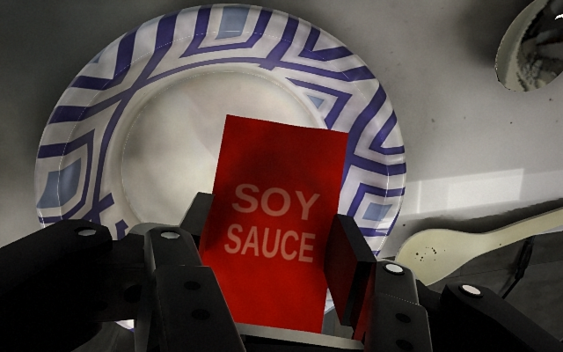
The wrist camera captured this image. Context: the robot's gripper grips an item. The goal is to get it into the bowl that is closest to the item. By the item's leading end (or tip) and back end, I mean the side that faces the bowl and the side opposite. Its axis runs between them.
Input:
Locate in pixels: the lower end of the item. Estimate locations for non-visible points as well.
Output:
[269, 234]

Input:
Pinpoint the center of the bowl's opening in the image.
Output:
[232, 202]

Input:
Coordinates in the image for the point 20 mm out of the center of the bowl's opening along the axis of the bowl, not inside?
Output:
[237, 225]

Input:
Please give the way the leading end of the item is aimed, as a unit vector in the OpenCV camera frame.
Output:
[-0.13, 0.19, 0.97]

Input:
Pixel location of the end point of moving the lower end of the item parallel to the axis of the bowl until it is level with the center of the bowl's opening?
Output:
[259, 206]

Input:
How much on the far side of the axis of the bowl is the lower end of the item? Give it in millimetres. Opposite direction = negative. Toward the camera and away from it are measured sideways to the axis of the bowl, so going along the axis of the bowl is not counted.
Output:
5.0

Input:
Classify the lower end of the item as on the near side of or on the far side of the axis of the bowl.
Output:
Far side

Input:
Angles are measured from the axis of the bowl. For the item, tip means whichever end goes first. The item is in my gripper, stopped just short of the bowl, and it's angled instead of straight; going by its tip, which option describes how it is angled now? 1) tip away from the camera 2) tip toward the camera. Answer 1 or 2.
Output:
1

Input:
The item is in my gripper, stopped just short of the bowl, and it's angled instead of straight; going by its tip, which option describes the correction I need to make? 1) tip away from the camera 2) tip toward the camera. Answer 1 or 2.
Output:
2

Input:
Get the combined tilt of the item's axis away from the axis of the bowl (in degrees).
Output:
32
